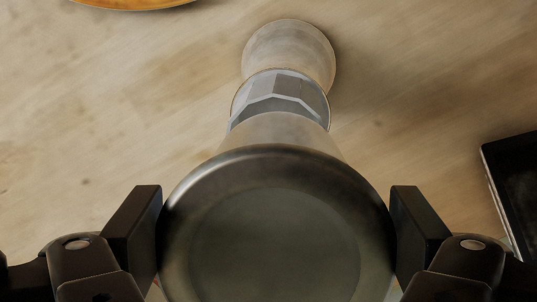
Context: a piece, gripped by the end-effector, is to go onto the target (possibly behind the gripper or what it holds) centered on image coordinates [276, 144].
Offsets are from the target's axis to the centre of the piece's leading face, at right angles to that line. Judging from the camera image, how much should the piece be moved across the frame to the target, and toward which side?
2 mm toward the left
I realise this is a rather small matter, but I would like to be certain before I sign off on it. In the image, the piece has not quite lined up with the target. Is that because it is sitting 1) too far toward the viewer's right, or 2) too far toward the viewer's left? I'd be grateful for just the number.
1
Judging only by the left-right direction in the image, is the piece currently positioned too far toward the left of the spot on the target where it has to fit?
No
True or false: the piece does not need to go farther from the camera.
True
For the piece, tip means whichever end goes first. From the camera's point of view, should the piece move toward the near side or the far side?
Toward the near side.
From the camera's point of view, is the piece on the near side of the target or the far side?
The far side.
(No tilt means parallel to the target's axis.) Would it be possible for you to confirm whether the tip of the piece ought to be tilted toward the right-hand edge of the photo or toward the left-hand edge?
It ought to be tilted toward the right-hand edge.
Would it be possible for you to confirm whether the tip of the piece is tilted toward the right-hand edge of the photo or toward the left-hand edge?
It is tilted toward the left-hand edge.
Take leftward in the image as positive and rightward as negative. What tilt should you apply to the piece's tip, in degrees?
-2°
